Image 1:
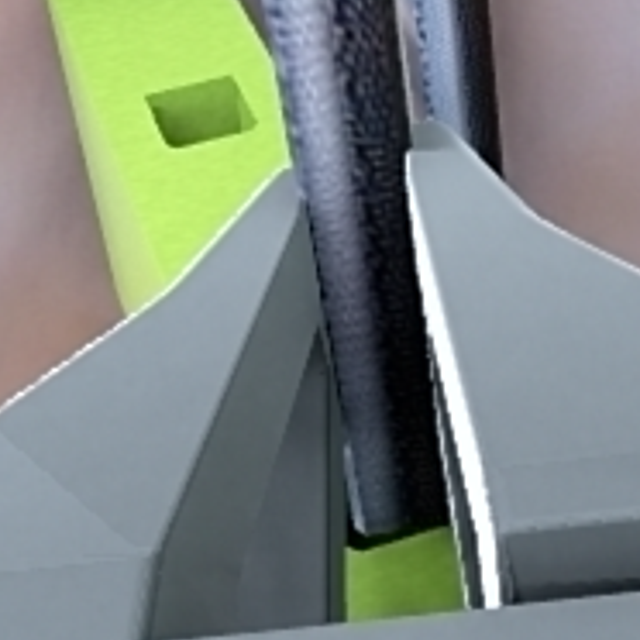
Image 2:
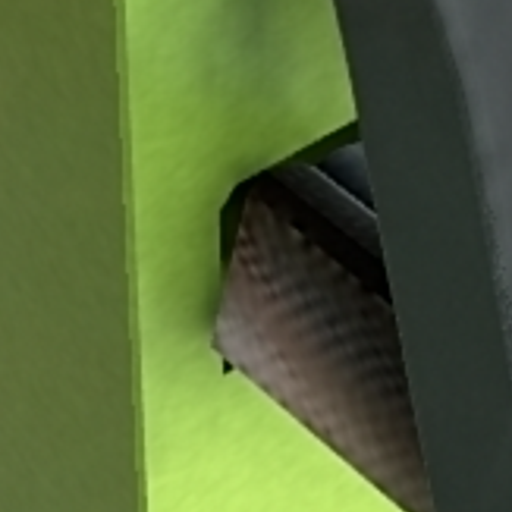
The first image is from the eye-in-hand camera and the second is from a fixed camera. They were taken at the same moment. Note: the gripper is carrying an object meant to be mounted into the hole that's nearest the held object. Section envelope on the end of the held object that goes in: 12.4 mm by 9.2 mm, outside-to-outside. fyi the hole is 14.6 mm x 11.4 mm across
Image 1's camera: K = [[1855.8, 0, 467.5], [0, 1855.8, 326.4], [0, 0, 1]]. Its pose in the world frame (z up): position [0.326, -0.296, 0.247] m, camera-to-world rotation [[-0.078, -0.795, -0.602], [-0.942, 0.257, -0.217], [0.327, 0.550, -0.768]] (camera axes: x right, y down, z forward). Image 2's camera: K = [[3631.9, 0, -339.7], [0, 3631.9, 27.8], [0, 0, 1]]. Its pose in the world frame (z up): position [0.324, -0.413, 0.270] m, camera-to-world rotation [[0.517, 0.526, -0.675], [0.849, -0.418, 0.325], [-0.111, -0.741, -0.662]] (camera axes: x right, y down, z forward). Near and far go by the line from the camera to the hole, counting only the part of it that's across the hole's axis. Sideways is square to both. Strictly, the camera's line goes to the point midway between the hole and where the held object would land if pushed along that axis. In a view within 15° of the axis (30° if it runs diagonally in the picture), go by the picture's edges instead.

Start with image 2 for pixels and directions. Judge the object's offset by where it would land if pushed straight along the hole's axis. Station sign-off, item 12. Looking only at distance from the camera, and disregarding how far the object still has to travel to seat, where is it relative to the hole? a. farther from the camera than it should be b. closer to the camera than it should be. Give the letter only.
b

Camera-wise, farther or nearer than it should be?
Nearer

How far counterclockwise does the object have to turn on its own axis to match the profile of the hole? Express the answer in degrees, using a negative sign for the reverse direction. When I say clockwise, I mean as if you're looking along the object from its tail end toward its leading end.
16

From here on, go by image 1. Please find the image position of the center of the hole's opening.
(385, 486)

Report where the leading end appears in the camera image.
(405, 485)

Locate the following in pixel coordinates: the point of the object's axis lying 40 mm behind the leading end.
(350, 109)

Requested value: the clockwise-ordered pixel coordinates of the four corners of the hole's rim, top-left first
(304, 456), (418, 423), (470, 519), (348, 556)

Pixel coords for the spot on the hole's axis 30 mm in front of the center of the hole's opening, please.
(346, 214)

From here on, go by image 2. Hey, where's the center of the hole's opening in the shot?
(302, 241)

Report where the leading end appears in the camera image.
(295, 241)

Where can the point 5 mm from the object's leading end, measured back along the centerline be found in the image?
(354, 291)

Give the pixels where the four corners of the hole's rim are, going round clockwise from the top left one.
(218, 193), (384, 102), (380, 286), (222, 376)

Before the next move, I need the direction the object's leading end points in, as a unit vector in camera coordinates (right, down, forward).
[-0.53, -0.50, 0.68]

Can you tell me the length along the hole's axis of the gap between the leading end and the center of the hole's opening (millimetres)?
1 mm

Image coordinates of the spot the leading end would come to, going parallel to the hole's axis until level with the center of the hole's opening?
(281, 229)

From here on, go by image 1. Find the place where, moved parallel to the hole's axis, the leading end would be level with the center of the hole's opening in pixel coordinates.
(406, 495)
